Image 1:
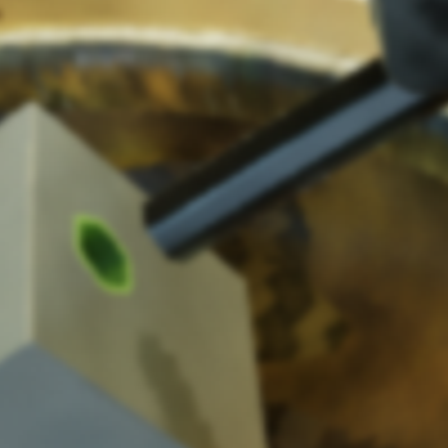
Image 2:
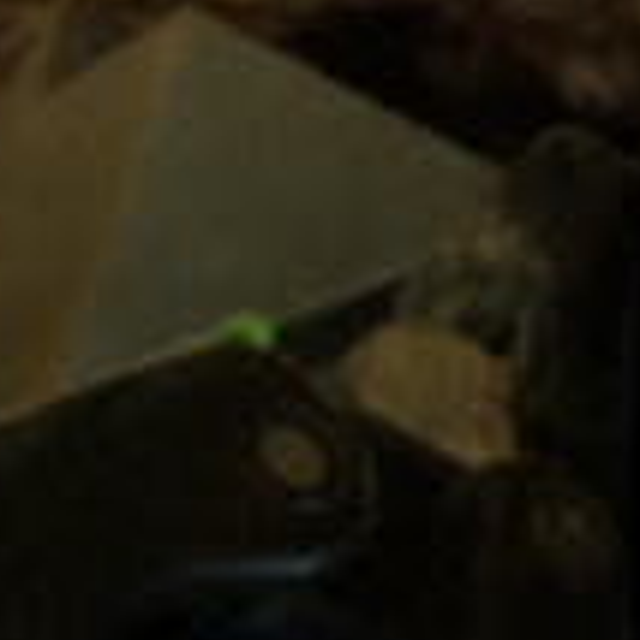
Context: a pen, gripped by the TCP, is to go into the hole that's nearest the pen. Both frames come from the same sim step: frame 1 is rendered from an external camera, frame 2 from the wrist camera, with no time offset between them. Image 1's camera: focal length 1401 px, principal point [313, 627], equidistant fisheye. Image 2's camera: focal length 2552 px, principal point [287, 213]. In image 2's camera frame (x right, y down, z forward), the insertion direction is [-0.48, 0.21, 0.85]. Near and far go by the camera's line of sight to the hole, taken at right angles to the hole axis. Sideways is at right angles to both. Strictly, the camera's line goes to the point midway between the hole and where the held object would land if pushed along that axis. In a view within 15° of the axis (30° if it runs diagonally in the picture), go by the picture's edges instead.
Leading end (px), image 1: [164, 232]
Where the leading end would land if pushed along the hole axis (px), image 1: [109, 266]
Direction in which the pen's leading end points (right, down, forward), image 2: [-0.45, 0.22, 0.86]
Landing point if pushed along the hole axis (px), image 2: [268, 366]
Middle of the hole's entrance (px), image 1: [103, 254]
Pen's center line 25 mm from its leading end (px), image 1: [353, 116]
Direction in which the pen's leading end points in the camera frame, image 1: [-0.82, 0.38, 0.43]
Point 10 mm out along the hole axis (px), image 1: [173, 211]
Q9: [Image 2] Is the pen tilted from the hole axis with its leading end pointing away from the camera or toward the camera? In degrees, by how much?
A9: Away, 1°
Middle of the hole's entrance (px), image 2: [253, 369]
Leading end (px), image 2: [311, 351]
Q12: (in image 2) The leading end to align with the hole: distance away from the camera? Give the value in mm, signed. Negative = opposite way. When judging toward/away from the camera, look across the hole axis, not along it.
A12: -1.6
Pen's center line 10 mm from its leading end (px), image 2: [365, 330]
